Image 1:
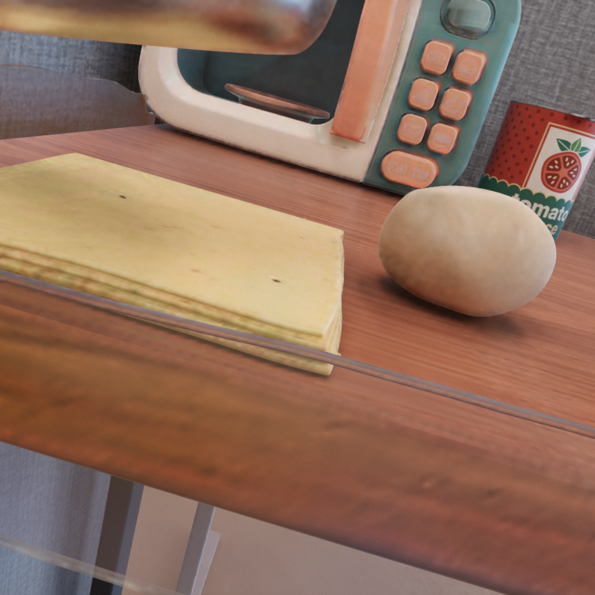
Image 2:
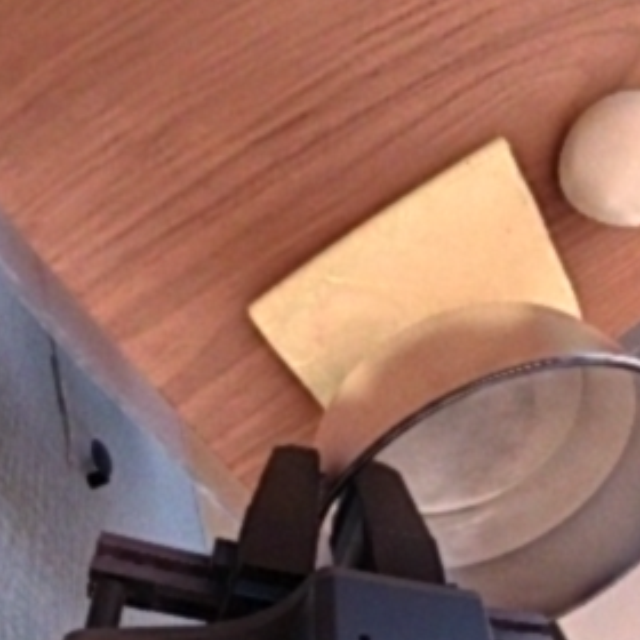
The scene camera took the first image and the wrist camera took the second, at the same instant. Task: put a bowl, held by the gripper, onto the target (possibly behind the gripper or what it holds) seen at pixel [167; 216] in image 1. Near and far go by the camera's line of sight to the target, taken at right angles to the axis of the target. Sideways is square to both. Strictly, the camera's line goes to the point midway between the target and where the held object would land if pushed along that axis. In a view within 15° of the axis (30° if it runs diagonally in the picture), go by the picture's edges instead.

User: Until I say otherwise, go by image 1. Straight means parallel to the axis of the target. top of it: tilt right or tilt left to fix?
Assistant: right

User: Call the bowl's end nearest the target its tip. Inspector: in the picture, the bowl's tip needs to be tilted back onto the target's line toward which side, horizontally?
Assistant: Left

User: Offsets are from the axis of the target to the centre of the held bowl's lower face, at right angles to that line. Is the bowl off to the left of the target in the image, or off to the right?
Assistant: It's off to the left.

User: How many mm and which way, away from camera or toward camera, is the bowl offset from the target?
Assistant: 4 mm away from the camera.

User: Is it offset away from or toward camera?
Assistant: Away

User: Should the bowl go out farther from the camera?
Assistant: No
